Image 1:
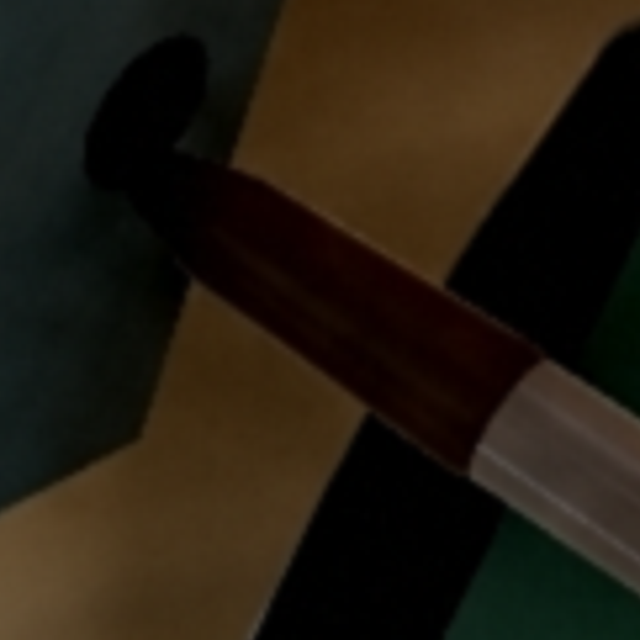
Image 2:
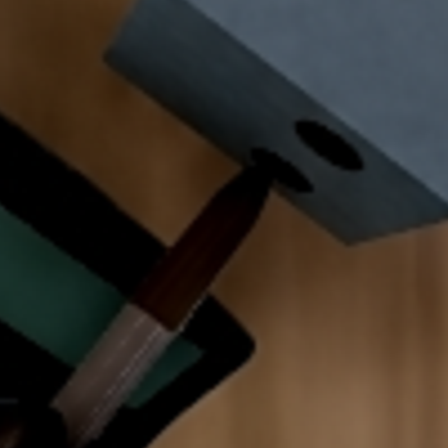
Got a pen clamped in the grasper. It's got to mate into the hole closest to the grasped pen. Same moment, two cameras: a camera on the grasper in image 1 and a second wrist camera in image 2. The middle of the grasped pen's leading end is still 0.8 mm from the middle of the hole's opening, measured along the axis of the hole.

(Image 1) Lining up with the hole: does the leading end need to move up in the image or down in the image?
up

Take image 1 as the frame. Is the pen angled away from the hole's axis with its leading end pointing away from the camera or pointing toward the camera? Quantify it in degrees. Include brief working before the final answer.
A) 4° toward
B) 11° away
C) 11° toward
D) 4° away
If it were straight, the pen would be seen about 62° from end-on
It's seen about 66° from end-on
Its back end leans 66 - 62 = 4° away from the camera, so its leading end points toward the camera
So: A
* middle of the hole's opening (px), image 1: [147, 113]
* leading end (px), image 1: [124, 159]
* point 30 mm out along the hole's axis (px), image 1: [472, 334]
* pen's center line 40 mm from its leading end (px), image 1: [579, 466]
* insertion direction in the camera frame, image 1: [-0.79, -0.51, 0.34]
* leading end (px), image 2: [269, 162]
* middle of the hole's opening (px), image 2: [281, 170]
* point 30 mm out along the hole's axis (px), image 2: [186, 308]
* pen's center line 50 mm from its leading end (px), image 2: [93, 393]
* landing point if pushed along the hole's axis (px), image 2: [272, 159]
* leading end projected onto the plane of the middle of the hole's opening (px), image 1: [116, 153]

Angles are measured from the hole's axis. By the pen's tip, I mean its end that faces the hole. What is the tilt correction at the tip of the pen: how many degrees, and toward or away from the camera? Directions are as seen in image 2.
4° away from the camera

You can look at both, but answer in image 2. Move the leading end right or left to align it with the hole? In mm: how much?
right, 2.5 mm

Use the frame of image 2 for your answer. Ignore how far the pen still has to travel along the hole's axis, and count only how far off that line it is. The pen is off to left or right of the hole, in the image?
Left
